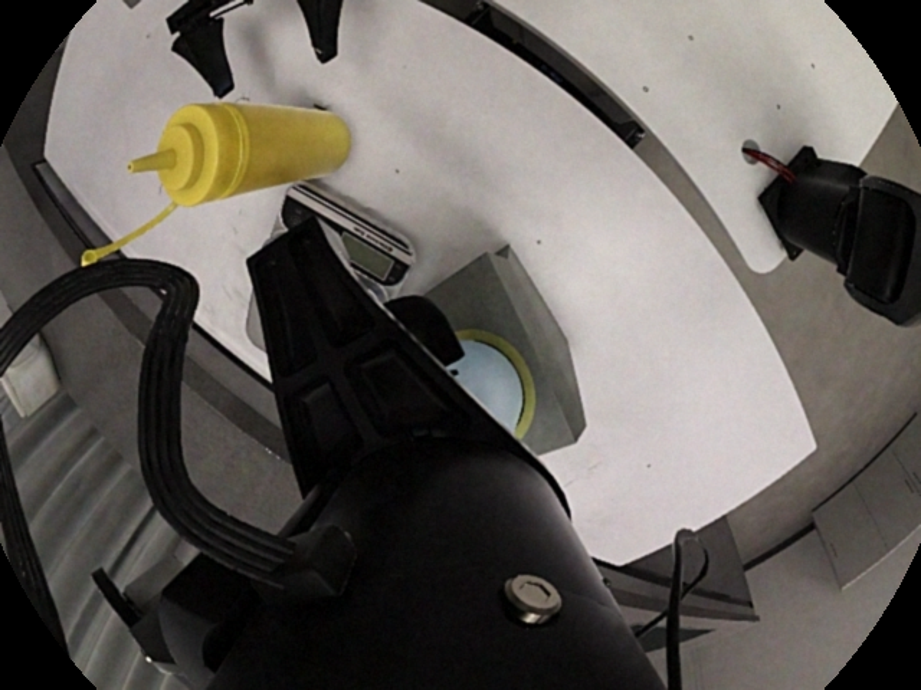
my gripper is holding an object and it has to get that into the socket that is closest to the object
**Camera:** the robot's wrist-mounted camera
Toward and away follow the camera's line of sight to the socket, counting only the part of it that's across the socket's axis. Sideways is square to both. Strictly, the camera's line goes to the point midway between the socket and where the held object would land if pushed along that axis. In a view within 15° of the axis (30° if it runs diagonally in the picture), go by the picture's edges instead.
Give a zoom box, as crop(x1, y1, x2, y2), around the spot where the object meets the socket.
crop(350, 290, 590, 530)
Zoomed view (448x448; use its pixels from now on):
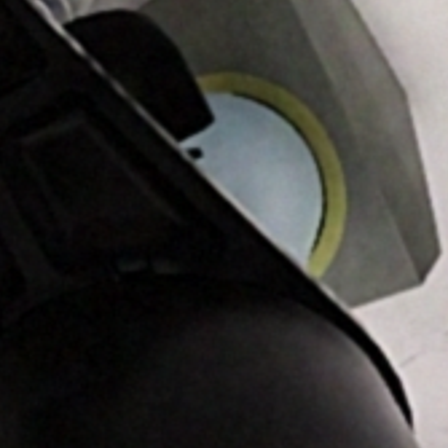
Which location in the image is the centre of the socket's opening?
(228, 195)
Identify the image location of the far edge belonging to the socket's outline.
(153, 226)
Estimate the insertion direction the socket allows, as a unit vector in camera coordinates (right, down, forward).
[0.51, -0.08, 0.85]
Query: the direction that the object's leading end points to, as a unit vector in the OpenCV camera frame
[0.15, -0.14, 0.98]
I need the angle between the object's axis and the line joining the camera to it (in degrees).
19
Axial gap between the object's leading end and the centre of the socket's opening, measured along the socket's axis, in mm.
18 mm
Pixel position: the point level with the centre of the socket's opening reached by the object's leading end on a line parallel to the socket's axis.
(236, 190)
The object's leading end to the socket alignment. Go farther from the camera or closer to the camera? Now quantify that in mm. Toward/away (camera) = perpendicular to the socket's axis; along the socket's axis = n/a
4 mm farther
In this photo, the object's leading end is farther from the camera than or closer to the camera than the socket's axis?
closer
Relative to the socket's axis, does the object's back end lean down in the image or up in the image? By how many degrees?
12° down
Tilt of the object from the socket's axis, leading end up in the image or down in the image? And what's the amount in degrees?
12° up
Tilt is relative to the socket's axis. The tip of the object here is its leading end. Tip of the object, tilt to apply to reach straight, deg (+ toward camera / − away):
19°
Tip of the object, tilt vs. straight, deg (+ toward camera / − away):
-19°
